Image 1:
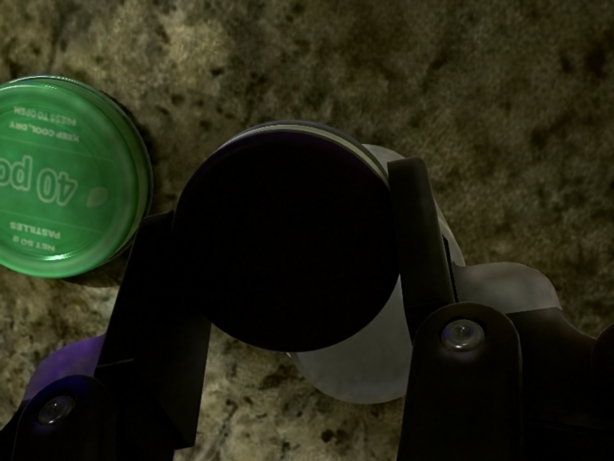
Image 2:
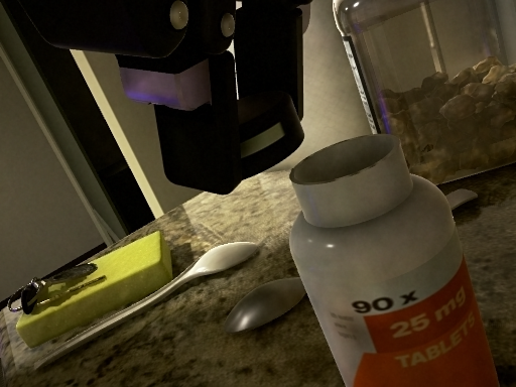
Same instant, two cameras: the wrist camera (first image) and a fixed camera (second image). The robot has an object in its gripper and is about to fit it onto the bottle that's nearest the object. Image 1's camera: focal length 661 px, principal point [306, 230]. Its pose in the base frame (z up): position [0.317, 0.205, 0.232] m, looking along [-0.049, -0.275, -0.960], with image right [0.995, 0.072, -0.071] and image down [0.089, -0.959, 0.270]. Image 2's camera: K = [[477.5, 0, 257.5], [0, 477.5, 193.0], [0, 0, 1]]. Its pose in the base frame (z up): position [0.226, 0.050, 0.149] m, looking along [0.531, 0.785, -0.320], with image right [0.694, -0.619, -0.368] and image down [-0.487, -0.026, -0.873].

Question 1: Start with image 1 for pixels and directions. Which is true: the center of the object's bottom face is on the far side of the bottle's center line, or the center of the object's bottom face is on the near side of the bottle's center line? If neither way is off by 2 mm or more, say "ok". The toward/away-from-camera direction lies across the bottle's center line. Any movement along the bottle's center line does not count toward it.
near side
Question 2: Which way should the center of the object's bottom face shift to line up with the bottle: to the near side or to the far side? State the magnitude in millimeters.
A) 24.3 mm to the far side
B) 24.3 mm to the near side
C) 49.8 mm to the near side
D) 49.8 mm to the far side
A
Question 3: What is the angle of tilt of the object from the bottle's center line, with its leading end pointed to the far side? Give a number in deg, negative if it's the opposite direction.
-3
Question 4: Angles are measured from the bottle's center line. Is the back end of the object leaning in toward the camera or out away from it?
away
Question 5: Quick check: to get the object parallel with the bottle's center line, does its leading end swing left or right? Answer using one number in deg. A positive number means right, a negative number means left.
-2
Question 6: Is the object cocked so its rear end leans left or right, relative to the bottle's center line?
left
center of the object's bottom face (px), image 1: [294, 225]
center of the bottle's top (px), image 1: [365, 332]
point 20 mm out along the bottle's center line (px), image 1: [366, 378]
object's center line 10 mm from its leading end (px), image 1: [287, 242]
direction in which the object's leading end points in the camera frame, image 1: [0.10, -0.31, 0.94]
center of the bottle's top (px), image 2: [342, 157]
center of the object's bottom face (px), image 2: [244, 157]
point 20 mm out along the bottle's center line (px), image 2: [320, 95]
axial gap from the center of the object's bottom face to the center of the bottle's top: 9.1 mm
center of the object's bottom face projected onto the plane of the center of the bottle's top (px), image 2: [255, 182]
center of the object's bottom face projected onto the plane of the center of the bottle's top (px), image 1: [298, 213]
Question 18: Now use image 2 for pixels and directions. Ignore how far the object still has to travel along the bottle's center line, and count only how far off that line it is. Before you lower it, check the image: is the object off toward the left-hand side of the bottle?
Yes
